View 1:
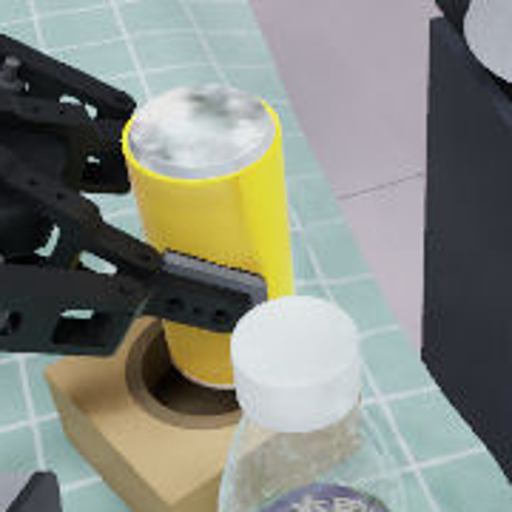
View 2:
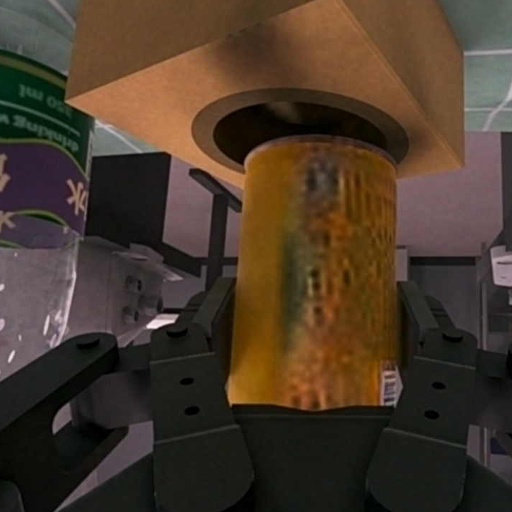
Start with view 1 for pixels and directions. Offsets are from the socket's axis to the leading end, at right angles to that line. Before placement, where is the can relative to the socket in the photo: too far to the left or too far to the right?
It's too far to the right.

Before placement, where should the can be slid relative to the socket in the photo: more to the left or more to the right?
It should be slid more to the left.

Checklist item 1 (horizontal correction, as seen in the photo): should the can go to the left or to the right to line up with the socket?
Left

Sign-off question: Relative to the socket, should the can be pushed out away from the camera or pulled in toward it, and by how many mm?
In toward the camera, 6.1 mm
